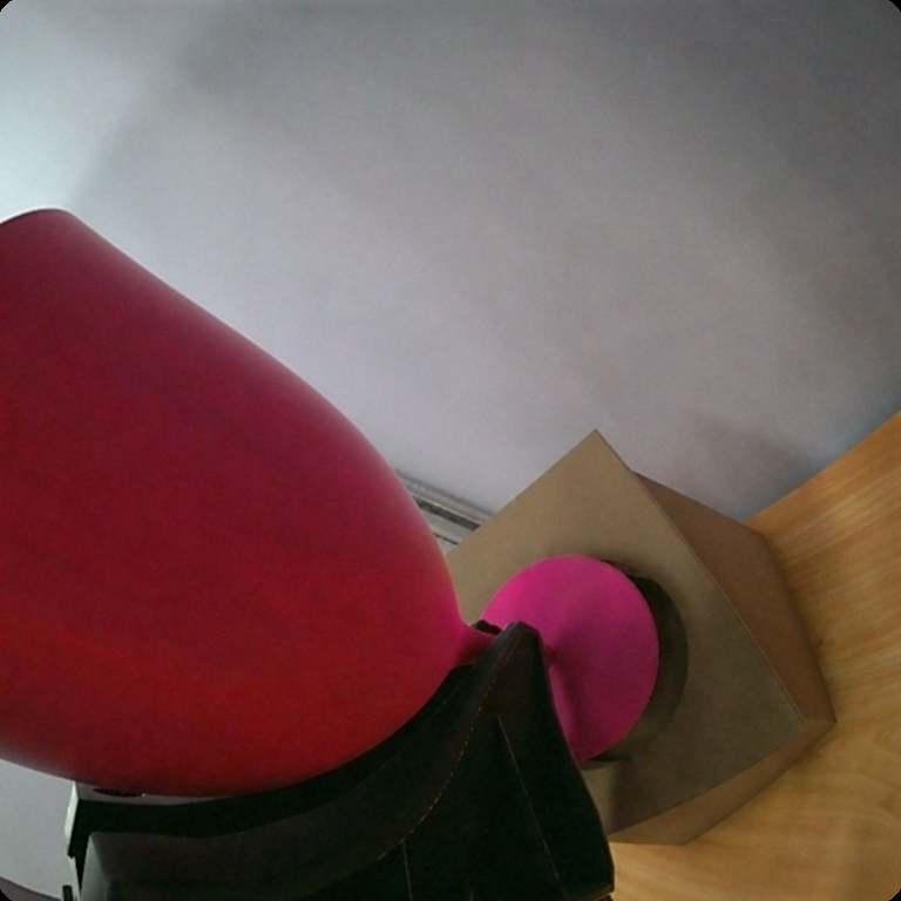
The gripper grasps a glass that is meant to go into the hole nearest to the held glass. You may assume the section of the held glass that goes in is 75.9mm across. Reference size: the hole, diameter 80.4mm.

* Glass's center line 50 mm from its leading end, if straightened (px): x=463, y=640
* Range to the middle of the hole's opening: 16.6 cm
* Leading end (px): x=554, y=659
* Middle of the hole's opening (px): x=579, y=663

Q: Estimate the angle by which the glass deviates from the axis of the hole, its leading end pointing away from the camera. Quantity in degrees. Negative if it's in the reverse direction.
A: -1
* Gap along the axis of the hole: 10.4 mm
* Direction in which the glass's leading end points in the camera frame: [0.68, 0.43, 0.59]

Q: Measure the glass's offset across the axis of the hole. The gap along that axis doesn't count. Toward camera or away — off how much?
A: 5.0 mm away from the camera.

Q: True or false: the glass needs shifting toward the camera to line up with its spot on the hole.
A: True
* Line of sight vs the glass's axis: 30°
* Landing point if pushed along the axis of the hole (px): x=568, y=661
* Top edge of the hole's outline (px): x=598, y=559
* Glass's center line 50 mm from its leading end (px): x=459, y=644

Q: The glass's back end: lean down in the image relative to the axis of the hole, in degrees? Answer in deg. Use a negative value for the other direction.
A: +1

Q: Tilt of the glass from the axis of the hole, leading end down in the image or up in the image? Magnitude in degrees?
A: Up, 1°
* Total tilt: 2°
